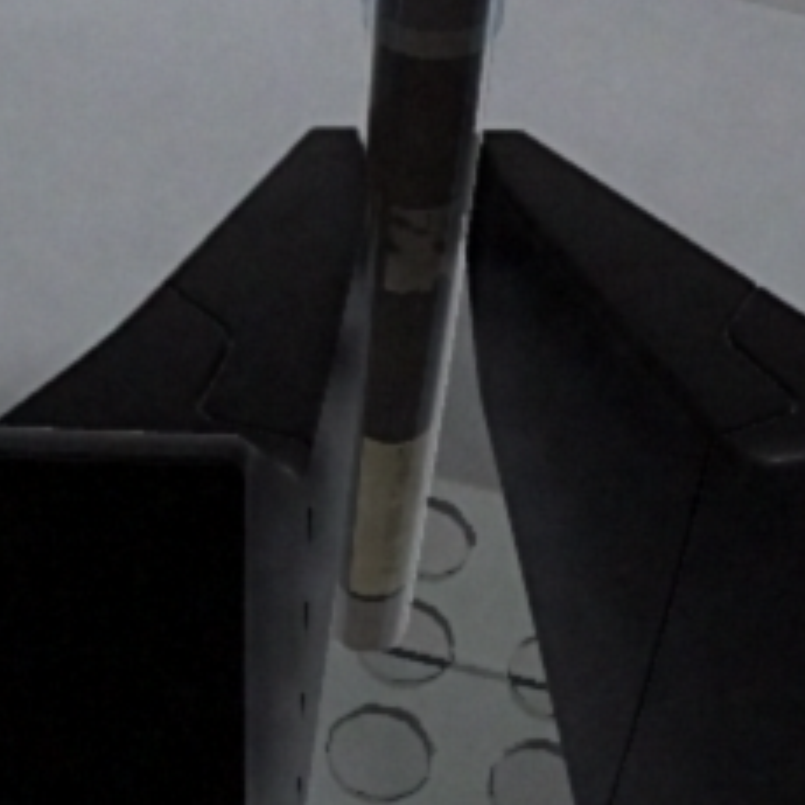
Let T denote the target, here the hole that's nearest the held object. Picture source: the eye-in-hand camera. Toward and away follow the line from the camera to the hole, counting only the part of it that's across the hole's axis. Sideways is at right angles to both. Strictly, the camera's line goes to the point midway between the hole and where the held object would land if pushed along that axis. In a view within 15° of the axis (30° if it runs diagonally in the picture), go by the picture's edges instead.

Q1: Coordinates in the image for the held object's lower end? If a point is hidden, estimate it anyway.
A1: (365, 622)
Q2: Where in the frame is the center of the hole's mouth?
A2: (405, 638)
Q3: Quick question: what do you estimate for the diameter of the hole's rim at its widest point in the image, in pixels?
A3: 98 px
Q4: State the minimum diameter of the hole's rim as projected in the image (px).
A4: 82 px
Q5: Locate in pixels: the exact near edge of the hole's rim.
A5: (389, 678)
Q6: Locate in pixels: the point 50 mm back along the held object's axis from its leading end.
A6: (398, 346)
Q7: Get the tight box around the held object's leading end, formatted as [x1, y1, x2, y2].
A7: [325, 588, 406, 656]
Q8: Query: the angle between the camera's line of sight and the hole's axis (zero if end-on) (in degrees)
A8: 31°
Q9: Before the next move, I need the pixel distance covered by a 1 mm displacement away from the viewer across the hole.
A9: 7.1
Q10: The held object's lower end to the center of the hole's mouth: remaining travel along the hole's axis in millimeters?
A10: 2 mm
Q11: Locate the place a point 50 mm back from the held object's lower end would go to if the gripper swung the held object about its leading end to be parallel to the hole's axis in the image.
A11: (463, 350)
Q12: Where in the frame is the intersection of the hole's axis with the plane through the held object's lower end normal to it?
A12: (408, 630)
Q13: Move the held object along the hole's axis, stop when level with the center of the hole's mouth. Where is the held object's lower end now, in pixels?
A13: (363, 629)
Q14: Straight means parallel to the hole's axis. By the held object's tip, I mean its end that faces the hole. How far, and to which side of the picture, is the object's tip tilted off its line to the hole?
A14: 6° to the right
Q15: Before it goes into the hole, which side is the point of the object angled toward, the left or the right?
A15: It's angled toward the right.
